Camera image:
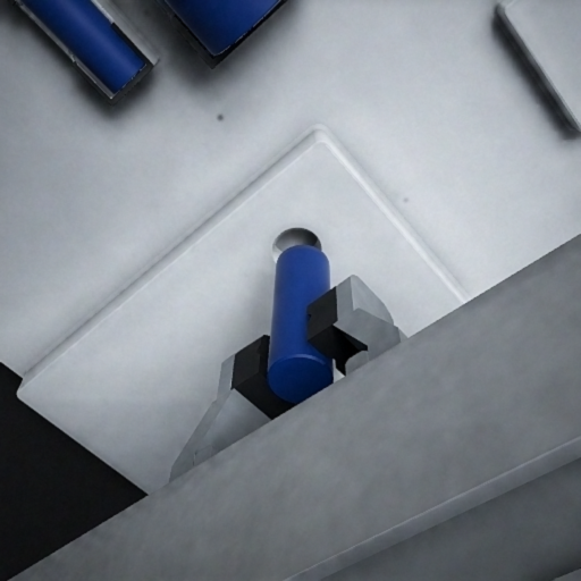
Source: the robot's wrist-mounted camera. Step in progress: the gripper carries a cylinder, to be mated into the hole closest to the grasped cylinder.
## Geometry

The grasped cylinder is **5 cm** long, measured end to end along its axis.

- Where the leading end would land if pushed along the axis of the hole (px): (298, 229)
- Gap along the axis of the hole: 0.0274 m
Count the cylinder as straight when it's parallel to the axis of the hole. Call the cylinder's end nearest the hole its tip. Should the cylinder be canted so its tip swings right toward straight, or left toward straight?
Left
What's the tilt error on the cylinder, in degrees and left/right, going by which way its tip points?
4.5° right
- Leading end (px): (302, 266)
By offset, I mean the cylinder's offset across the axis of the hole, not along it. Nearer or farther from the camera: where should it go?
farther
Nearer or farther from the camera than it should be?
nearer
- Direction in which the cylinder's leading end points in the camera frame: [0.03, -0.59, 0.81]
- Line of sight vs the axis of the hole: 25.9°
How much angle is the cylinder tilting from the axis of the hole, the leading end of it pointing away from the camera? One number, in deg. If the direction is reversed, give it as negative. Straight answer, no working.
-6.3
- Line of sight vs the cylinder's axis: 33.9°
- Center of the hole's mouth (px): (296, 250)
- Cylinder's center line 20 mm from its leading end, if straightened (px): (306, 299)
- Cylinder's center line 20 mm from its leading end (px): (301, 306)
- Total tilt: 7.7°
